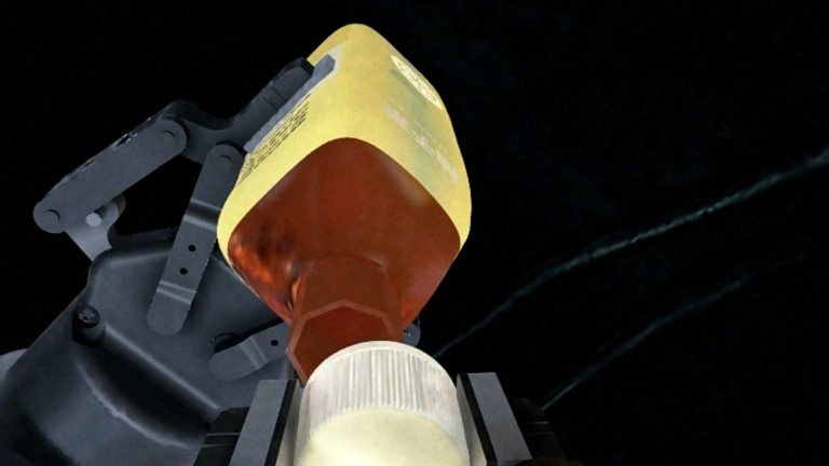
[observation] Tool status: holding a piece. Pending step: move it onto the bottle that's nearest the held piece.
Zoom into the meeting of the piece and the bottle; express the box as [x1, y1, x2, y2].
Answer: [270, 176, 560, 466]
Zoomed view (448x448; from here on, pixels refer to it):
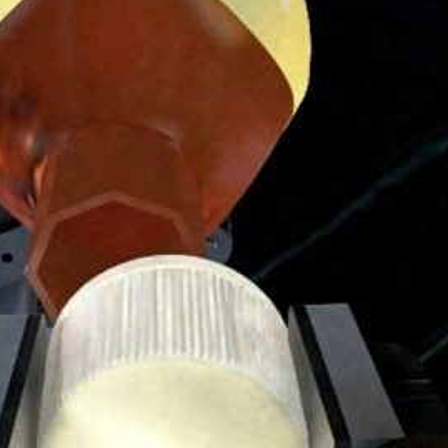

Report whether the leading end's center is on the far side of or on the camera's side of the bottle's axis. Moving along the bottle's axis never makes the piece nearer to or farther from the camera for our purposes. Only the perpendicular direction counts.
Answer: Far side

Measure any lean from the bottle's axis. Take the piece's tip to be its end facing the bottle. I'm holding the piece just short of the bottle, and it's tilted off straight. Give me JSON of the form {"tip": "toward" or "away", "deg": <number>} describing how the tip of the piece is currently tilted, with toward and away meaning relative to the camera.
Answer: {"tip": "away", "deg": 7}

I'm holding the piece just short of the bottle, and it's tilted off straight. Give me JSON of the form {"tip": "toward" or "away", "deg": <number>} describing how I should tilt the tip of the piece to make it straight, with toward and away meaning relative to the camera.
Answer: {"tip": "toward", "deg": 7}

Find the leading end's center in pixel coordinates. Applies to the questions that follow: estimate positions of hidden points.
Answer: (172, 365)

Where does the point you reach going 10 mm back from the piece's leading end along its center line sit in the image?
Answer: (173, 406)

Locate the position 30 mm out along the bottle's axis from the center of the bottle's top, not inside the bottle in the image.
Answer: (111, 408)

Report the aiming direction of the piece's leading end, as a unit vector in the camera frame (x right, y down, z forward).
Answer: [-0.05, -0.28, 0.96]

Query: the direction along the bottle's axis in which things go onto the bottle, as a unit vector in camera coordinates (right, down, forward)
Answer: [-0.06, -0.39, 0.92]

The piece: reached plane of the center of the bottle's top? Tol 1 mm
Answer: No

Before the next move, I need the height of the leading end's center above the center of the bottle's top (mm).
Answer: 17

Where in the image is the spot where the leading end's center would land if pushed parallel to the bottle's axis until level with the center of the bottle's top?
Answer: (169, 291)
